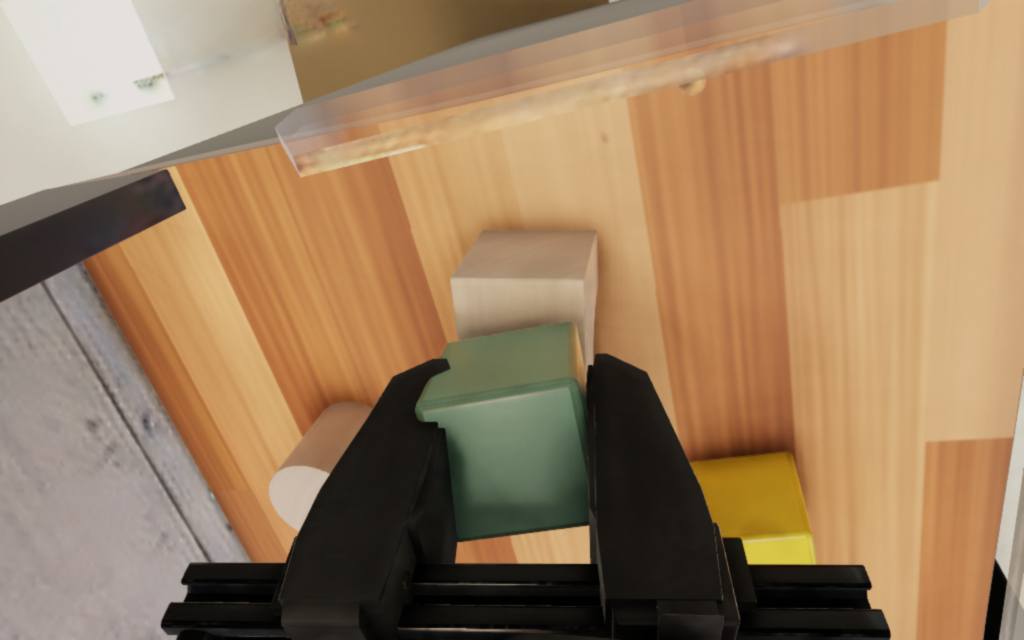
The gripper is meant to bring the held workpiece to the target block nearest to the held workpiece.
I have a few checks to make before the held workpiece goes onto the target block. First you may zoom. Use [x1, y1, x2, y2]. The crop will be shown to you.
[130, 40, 730, 640]
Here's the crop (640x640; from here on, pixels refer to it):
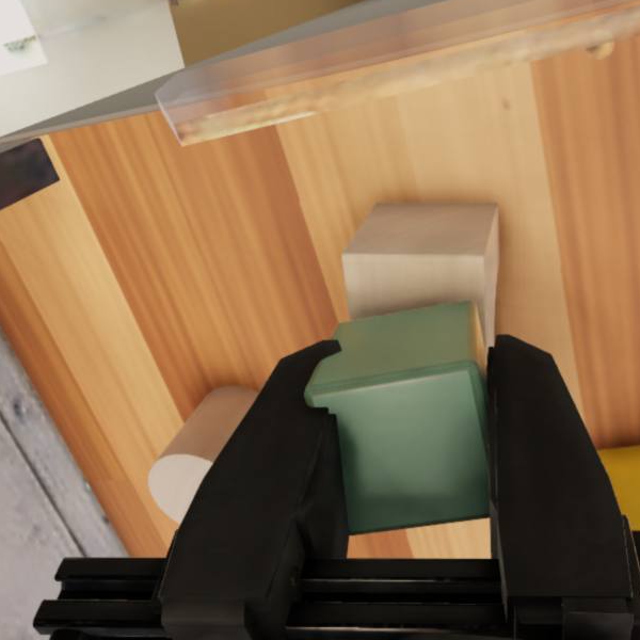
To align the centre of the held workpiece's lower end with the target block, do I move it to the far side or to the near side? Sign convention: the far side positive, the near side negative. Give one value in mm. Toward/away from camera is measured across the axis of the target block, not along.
+8.3
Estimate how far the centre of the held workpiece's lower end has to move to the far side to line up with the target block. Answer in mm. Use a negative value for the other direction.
+8.3
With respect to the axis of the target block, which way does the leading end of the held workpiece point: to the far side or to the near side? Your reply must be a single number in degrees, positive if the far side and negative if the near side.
+11
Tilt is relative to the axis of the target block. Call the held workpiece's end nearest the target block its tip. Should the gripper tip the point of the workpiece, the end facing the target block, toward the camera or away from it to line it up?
Toward the camera
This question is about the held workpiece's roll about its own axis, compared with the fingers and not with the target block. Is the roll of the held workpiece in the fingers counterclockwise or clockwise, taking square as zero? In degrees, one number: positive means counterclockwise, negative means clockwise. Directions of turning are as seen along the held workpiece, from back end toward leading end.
+9
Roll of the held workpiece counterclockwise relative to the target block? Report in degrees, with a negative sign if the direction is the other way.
+9
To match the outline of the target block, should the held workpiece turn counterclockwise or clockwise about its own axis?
Clockwise
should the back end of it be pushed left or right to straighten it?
left
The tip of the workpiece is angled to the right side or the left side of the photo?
It is angled to the left side.
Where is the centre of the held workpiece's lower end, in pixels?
(418, 374)
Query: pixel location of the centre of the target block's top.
(421, 383)
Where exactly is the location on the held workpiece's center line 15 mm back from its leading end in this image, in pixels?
(412, 410)
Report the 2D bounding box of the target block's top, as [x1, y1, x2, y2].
[339, 253, 492, 495]
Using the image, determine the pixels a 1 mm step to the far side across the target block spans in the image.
3.7
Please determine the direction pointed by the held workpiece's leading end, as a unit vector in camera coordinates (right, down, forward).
[0.08, -0.33, 0.94]
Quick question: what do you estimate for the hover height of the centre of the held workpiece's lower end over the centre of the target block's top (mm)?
8.4
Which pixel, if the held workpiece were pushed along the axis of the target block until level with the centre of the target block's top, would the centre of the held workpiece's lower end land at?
(426, 351)
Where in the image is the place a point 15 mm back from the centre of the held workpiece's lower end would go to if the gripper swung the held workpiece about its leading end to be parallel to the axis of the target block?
(402, 421)
